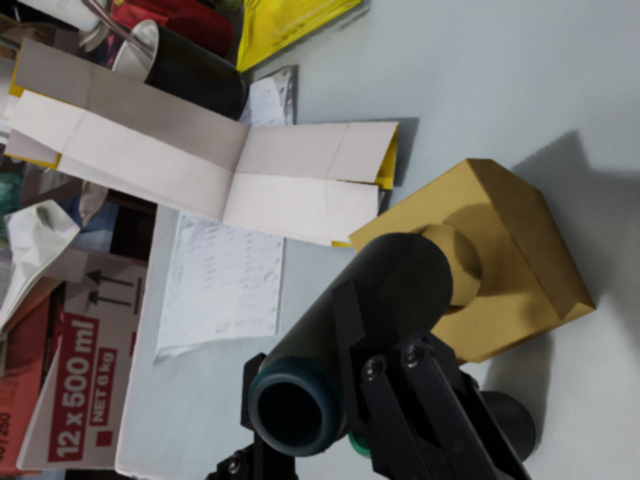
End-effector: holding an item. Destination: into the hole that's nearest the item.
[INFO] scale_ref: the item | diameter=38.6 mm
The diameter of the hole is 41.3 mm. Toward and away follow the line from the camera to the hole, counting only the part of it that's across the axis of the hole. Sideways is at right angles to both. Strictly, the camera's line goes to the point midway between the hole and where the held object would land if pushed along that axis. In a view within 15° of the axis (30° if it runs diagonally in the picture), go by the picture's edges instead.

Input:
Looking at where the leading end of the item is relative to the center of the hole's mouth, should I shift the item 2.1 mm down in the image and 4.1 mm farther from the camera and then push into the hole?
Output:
No. Swing the item's tail end 10° up in the image and 6° farther from the camera, pivoting on its leading end. Then make that move, and slide it straight in.
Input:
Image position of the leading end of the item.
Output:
[406, 275]
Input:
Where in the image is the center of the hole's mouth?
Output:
[435, 270]
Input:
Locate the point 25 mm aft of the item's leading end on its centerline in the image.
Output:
[389, 296]
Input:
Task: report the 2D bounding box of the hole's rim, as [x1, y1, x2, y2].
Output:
[393, 223, 481, 315]
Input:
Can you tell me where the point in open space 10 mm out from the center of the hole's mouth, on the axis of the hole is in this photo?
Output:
[427, 273]
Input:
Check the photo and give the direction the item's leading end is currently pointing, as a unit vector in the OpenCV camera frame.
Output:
[0.38, -0.23, 0.90]
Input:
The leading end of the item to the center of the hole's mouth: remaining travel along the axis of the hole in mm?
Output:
38.2 mm
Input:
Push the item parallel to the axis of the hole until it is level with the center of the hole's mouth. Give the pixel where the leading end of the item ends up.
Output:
[442, 262]
